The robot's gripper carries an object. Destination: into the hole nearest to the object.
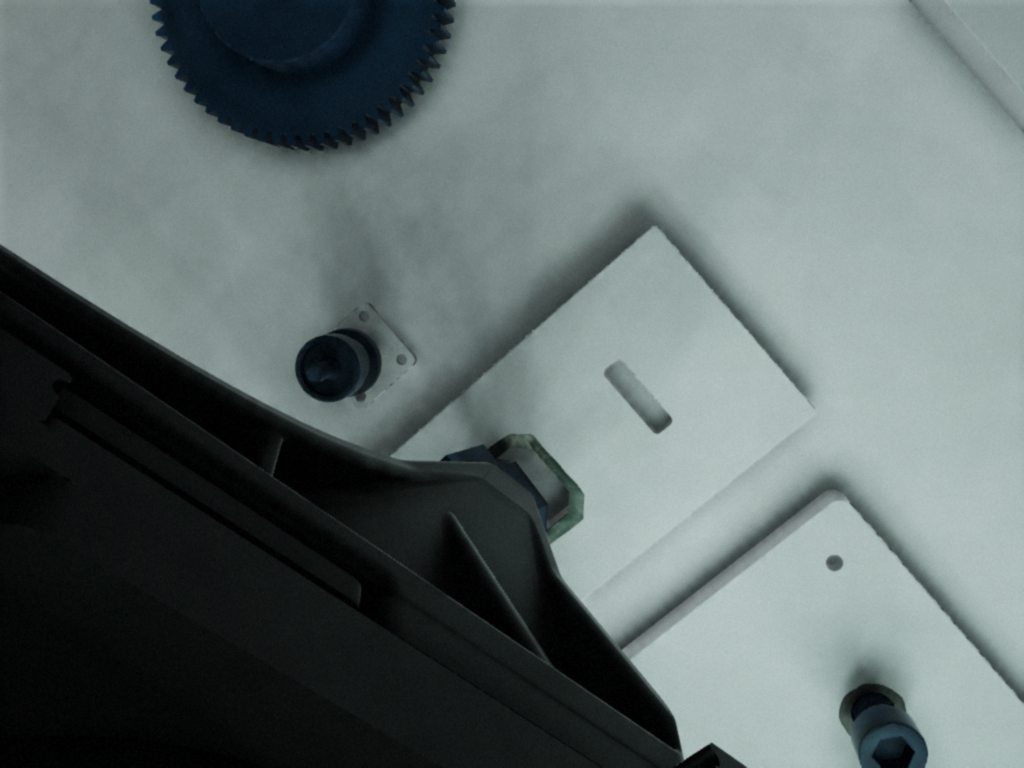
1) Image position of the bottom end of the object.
(516, 495)
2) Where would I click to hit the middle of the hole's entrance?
(533, 485)
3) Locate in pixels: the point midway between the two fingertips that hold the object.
(477, 504)
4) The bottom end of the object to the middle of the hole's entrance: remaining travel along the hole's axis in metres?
Can't tell exactly when looking along the axis: about 0.0010 to 0.0230 m. A side view would help.
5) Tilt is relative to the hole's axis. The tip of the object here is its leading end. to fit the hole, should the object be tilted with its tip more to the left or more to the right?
left
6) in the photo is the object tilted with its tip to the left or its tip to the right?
right
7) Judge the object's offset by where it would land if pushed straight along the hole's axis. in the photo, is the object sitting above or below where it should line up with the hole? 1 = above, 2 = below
2
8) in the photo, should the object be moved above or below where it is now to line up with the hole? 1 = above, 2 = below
1
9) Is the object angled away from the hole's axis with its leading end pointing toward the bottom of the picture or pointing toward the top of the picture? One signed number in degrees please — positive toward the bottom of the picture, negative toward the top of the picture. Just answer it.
2
